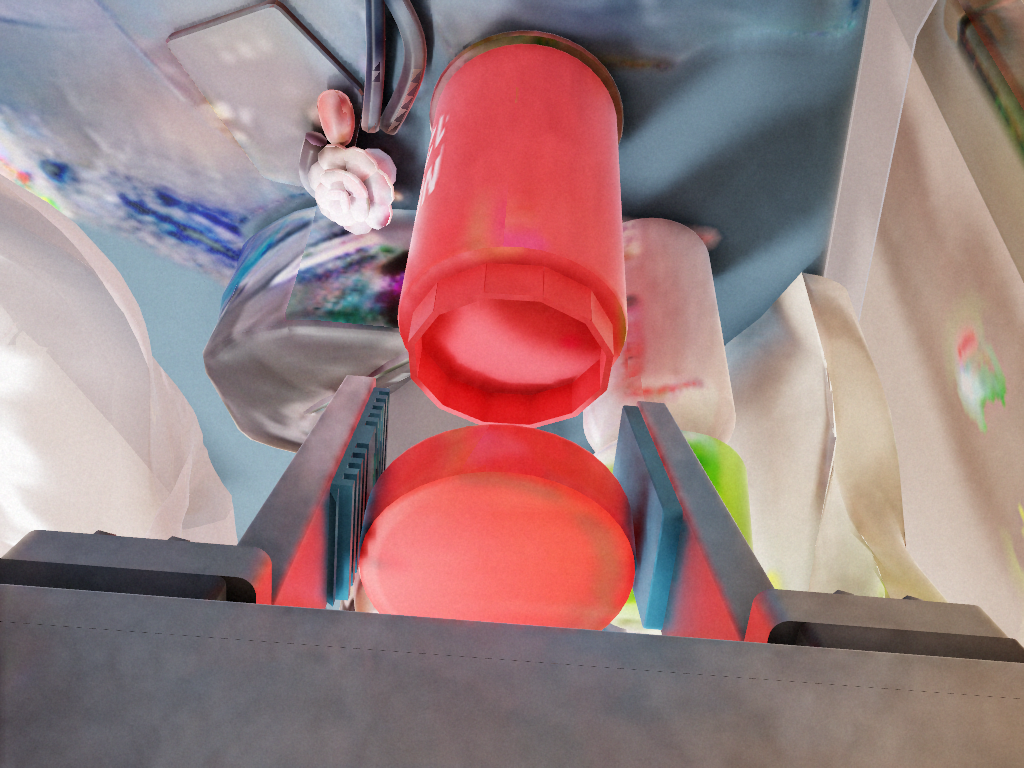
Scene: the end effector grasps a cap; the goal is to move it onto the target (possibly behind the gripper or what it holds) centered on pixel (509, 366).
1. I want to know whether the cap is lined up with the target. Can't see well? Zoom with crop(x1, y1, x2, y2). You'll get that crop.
crop(310, 200, 760, 650)
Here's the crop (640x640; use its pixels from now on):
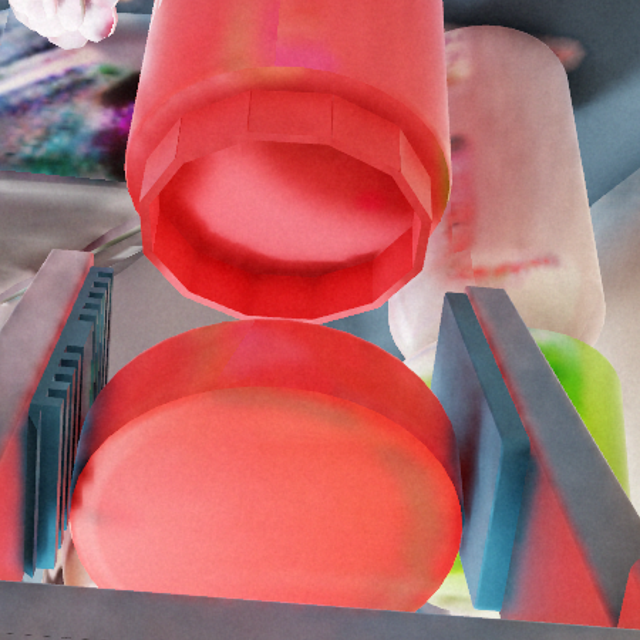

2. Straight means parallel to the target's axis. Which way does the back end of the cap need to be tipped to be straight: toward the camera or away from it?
The back end needs to be tipped away from the camera.

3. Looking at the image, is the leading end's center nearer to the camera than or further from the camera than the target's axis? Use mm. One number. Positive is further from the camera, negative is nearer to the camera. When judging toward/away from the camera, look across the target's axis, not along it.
5.0

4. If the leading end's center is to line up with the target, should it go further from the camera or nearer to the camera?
nearer

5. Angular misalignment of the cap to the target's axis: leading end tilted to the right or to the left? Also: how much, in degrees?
left, 1.0°

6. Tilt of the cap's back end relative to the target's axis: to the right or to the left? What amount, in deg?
right, 1.0°
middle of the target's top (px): [284, 237]
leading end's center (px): [268, 463]
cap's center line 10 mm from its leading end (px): [266, 523]
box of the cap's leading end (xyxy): [81, 314, 458, 587]
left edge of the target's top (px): [137, 227]
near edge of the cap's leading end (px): [277, 314]
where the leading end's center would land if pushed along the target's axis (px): [282, 260]
